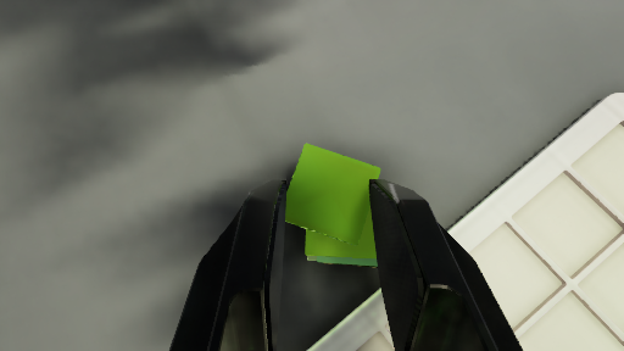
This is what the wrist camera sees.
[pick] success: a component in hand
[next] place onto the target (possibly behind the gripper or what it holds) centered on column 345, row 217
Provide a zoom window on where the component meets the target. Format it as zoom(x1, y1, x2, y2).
zoom(210, 100, 420, 310)
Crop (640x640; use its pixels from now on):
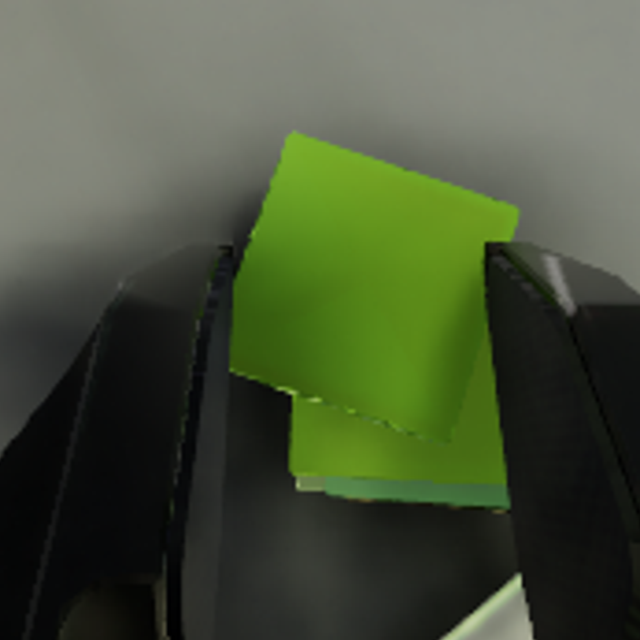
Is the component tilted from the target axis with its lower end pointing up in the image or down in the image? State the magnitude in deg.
Hard to tell from this view: probably between 15 deg up and 16 deg down. A closer look or another angle would help.
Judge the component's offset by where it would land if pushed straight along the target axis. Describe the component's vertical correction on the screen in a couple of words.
Move it down
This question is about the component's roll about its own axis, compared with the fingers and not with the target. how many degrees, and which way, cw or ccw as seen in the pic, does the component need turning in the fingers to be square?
17° ccw
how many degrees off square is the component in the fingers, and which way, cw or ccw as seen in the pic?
17° cw
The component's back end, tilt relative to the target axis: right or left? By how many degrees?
Can't tell exactly from this view: somewhere between 7 deg left and 23 deg right. A closer look or another angle would help.
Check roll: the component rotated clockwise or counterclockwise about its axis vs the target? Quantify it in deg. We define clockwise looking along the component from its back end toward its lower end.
Clockwise, 16 deg
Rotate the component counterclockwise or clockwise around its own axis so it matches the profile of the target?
Counterclockwise
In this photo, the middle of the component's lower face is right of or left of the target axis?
Left
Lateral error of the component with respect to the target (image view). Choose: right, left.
Left
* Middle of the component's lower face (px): (364, 288)
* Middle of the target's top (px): (411, 358)
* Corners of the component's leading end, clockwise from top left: (289, 138), (515, 215), (445, 447), (207, 364)
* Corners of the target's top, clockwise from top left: (299, 239), (531, 245), (533, 487), (287, 476)
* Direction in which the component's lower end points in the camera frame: [-0.03, 0.23, 0.97]
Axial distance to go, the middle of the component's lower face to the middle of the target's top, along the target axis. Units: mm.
Hard to tell when looking along the axis: probably 0 to 12 mm. A side view would settle it.
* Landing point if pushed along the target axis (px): (366, 298)
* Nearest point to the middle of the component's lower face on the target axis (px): (412, 351)
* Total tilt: 7 deg
